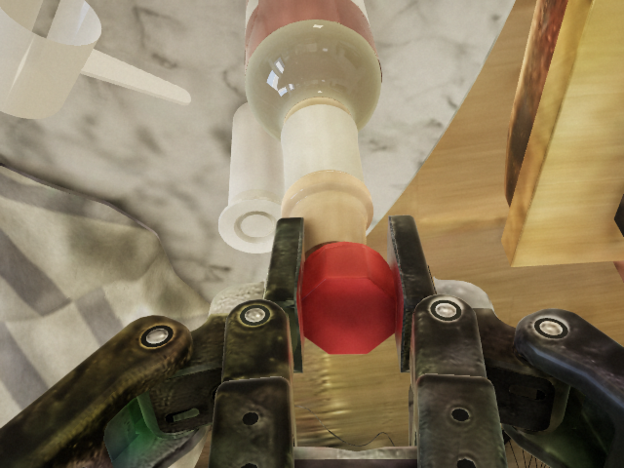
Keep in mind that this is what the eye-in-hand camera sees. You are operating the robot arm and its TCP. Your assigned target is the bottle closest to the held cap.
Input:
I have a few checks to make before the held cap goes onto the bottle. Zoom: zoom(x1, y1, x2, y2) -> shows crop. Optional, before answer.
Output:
zoom(260, 200, 440, 380)
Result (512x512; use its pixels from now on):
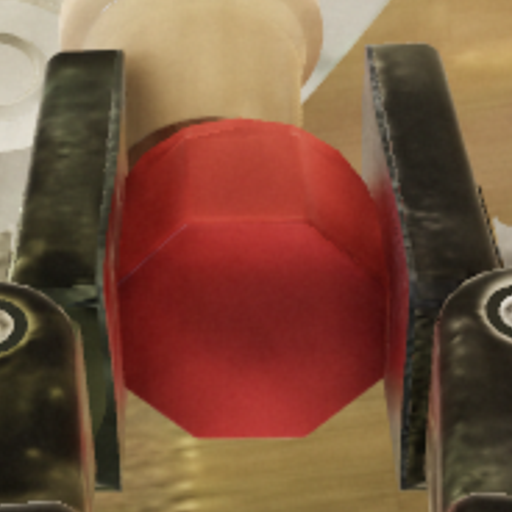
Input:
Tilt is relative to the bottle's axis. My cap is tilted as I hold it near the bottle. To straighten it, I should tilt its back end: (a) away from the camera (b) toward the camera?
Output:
a
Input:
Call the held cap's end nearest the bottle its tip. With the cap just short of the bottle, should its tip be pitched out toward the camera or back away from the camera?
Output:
Out toward the camera
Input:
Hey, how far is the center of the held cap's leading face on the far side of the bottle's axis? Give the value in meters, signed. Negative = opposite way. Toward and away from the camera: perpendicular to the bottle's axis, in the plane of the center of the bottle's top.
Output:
-0.0002
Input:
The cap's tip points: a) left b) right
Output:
b
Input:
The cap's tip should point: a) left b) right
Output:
a
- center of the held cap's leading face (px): x=242, y=230
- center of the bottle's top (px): x=207, y=183
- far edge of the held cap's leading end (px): x=253, y=335
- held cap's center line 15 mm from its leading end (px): x=248, y=336
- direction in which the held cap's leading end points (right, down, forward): [0.01, -0.51, 0.86]
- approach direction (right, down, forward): [-0.06, -0.71, 0.70]
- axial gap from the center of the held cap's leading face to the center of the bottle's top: 0.0063 m
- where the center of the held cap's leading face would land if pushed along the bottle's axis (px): x=235, y=178
